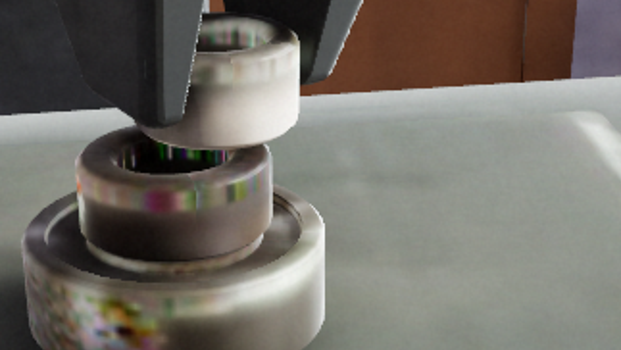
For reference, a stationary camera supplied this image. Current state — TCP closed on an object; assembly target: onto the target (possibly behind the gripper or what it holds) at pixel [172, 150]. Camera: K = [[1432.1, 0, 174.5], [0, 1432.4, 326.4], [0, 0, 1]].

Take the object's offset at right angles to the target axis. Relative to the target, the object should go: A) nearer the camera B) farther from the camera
A

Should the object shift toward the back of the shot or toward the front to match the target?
Toward the front

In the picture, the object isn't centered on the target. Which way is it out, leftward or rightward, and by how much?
Rightward, 4.3 mm
